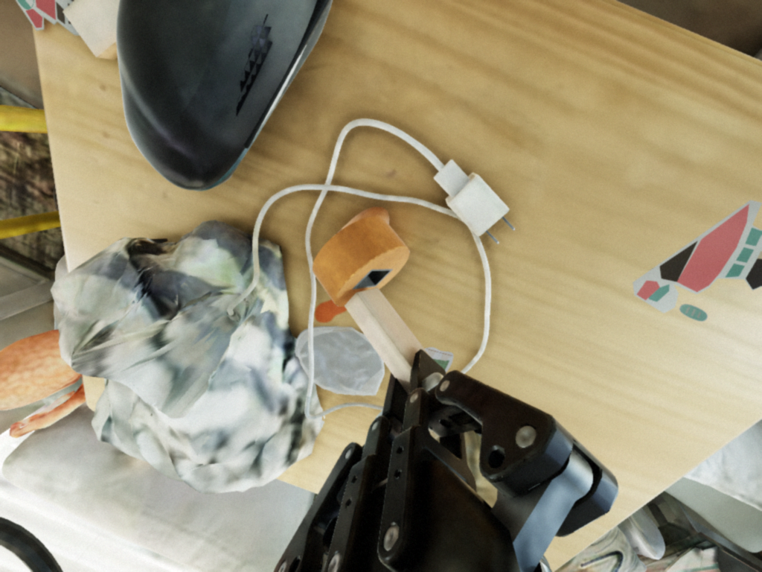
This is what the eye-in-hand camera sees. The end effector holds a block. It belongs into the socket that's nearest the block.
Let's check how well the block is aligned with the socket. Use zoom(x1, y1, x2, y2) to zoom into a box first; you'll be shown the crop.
zoom(280, 260, 440, 420)
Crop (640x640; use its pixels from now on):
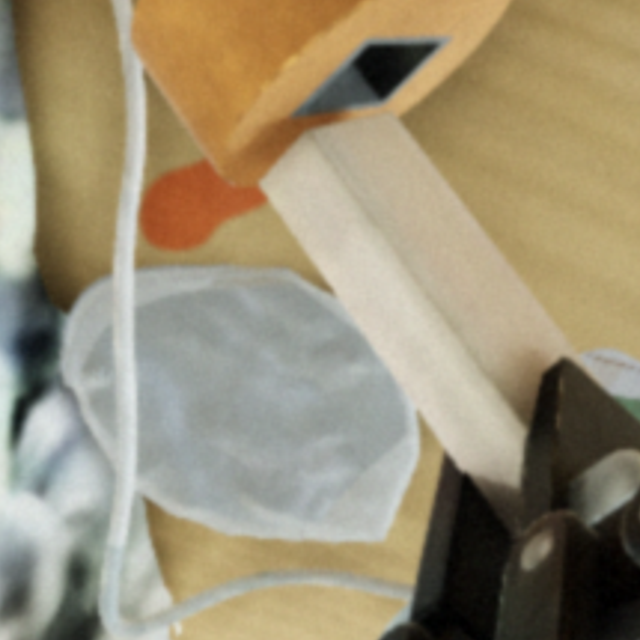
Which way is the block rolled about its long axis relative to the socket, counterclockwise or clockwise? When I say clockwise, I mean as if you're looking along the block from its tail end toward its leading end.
counterclockwise
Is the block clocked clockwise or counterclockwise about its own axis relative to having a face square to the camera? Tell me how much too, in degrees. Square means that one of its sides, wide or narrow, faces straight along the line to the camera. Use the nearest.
counterclockwise, 35°
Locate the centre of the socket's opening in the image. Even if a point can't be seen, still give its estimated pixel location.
(375, 75)
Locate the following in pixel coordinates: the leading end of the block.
(326, 144)
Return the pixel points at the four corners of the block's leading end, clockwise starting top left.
(306, 127), (392, 108), (343, 159), (255, 183)
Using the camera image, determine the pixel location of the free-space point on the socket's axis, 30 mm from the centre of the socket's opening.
(485, 220)
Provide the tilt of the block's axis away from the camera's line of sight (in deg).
73°
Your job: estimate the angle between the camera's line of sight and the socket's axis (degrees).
73°
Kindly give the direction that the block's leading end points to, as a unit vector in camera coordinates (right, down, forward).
[-0.59, -0.76, 0.27]
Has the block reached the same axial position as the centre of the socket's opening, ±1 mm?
no
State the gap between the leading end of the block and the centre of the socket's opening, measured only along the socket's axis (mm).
5 mm
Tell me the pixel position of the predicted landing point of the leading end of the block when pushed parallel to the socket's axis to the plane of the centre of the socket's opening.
(309, 122)
